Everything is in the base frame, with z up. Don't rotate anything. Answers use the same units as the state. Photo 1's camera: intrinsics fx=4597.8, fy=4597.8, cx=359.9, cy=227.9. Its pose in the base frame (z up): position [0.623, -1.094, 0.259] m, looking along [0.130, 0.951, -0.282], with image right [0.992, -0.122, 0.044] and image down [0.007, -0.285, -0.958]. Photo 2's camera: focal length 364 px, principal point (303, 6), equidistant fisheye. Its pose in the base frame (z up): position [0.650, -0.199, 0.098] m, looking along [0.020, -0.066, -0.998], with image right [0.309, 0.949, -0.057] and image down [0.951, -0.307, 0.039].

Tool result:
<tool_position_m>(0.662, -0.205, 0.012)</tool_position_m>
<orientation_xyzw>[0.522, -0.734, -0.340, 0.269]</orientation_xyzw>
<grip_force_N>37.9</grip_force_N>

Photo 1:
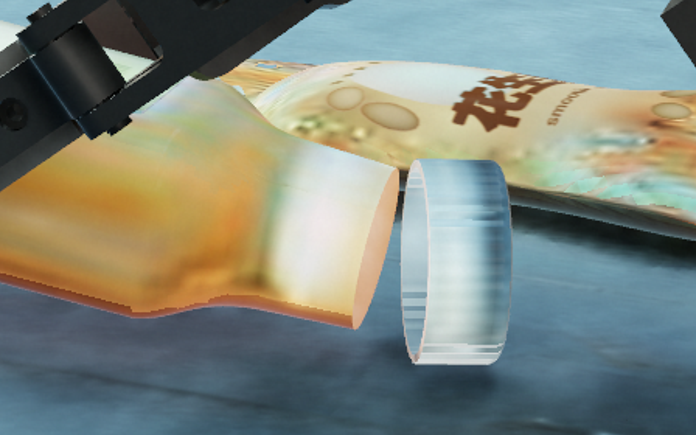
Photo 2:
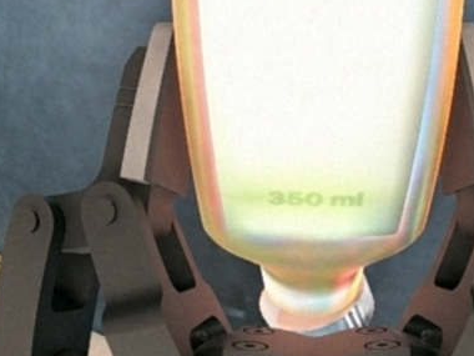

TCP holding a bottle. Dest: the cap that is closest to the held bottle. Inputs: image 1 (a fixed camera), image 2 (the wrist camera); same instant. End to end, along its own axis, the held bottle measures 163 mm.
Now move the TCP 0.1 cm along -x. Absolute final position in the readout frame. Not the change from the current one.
(0.661, -0.205, 0.012)
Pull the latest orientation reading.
[0.522, -0.734, -0.340, 0.269]
